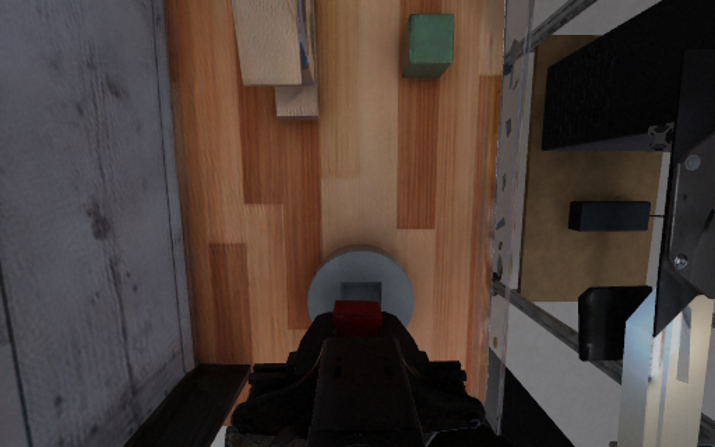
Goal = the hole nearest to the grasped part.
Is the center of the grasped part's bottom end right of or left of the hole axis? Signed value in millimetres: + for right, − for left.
-4.3
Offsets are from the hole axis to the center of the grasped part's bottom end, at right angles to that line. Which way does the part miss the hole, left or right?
left
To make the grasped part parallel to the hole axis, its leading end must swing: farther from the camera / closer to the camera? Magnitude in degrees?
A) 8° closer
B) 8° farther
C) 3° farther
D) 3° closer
A
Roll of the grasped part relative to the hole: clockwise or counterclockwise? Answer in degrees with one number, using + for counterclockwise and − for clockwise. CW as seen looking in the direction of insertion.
-2
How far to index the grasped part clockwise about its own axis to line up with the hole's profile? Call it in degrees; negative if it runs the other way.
-2
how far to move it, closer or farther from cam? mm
closer, 1.7 mm
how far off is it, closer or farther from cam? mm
farther, 1.7 mm
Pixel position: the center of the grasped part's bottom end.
(356, 322)
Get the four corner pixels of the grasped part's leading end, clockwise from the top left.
(335, 299), (378, 300), (376, 346), (333, 345)
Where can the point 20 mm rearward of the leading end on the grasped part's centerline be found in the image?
(356, 334)
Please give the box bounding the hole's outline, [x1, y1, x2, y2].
[340, 281, 381, 323]
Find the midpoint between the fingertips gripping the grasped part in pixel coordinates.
(356, 327)
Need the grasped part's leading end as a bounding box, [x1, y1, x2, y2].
[333, 299, 378, 346]
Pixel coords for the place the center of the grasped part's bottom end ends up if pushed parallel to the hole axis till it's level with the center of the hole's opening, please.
(355, 305)
